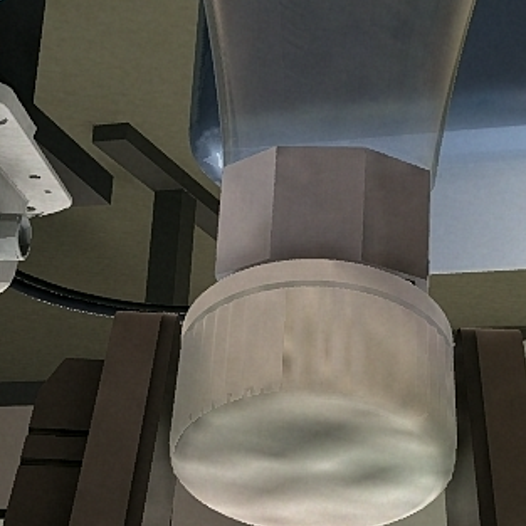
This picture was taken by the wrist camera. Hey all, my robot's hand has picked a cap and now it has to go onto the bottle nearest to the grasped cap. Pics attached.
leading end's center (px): [317, 341]
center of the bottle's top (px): [324, 290]
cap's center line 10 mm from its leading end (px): [314, 415]
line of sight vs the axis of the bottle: 74°
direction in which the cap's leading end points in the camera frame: [0.02, -0.75, 0.66]
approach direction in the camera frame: [0.04, -0.94, 0.35]
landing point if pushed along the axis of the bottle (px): [319, 290]
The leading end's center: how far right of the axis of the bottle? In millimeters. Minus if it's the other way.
-0.6
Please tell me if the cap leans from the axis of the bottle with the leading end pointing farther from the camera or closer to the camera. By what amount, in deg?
21° farther
